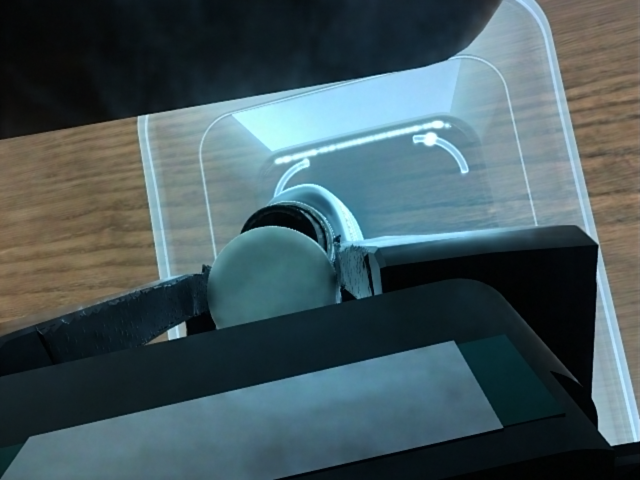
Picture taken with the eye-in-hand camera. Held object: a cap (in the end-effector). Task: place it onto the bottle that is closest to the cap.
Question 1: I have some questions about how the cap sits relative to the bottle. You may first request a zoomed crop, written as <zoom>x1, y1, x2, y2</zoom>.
<zoom>110, 150, 420, 460</zoom>
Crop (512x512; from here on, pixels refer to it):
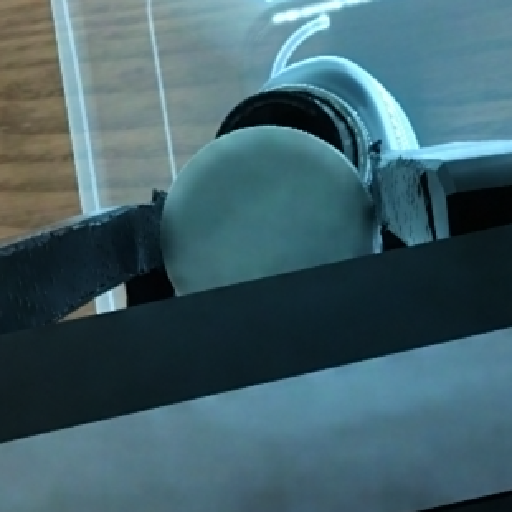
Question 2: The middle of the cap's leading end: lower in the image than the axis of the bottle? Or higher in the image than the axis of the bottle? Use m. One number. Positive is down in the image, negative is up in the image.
0.0113
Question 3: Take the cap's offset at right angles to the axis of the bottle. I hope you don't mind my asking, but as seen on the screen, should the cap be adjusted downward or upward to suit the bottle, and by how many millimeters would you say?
Upward, 11.3 mm
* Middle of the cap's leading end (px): (279, 228)
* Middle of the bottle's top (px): (275, 157)
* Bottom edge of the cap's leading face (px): (278, 327)
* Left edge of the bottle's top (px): (210, 158)
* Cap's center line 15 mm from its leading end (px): (266, 233)
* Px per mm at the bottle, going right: 5.4
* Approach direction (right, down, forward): [0.19, 0.04, 0.98]
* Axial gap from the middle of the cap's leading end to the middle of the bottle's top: 0.0187 m
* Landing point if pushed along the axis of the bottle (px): (308, 221)
